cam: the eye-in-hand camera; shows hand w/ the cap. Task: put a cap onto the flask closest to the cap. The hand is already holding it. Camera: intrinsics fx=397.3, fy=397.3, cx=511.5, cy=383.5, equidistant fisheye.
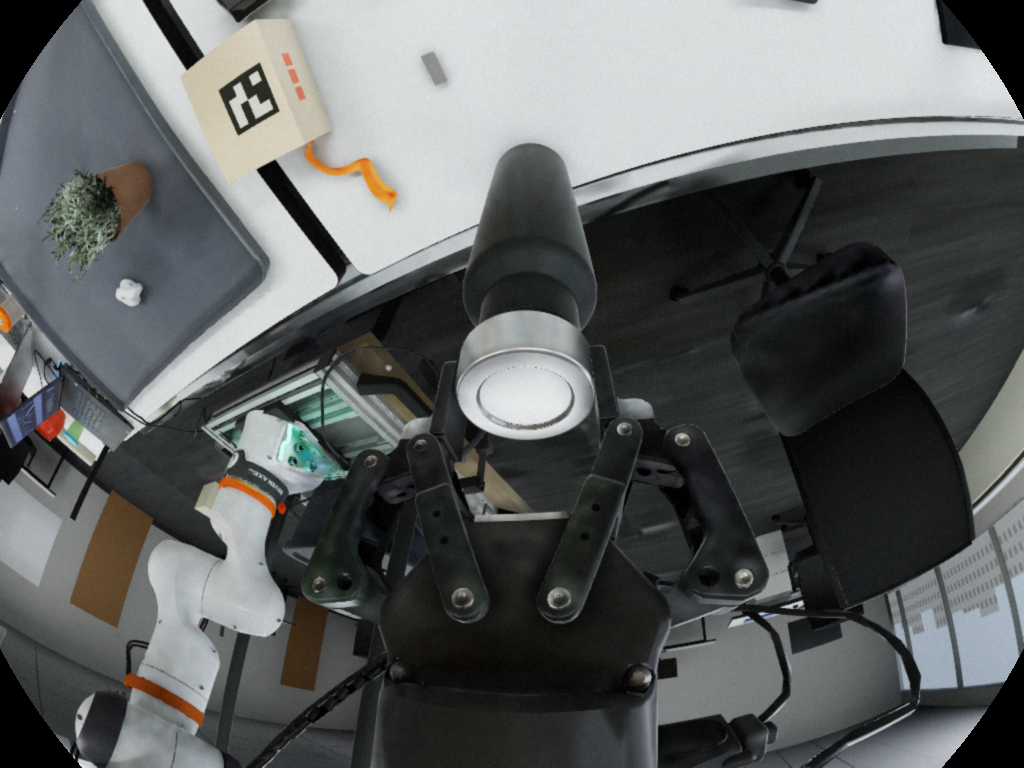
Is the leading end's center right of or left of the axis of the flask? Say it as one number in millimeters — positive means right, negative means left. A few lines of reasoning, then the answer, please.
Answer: Leading end at (526, 362), flask at (528, 349)
Gap along the axis ≈ 10.5 mm
Pushed straight on, it lands at (526, 345)
Its miss has a component of 2.4 px left
Scale that way ≈ 2.22 px/mm
Offset = 2.4 / 2.22 = 1.1 mm
Answer: -1.1

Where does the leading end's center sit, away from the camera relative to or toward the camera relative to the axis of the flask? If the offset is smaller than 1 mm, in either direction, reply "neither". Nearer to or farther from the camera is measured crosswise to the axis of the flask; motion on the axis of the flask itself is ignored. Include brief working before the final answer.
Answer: Leading end at (526, 362), flask at (528, 349)
Gap along the axis ≈ 10.5 mm
Pushed straight on, it lands at (526, 345)
Its miss has a component of 3.9 px toward the camera
Scale that way ≈ 1.65 px/mm
Offset = 3.9 / 1.65 = 2.4 mm
Answer: Toward

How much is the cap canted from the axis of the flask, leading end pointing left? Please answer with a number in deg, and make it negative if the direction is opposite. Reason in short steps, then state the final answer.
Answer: Leading end at (526, 362)
20 mm back along its center line: (525, 397)
If it were straight, that would be at (525, 397)
The difference has a component of 0.4 px right
At about 2.54 px/mm, that's 0.4 / 2.54 = 0.2 mm
Its back end leans asin(0.2 / 20) = 1° that way, so its leading end points left
Answer: 1
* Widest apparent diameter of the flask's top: 107 px
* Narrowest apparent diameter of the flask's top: 80 px
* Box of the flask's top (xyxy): [475, 306, 582, 386]
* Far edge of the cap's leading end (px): (525, 403)
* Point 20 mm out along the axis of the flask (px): (528, 382)
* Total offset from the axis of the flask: 2.6 mm
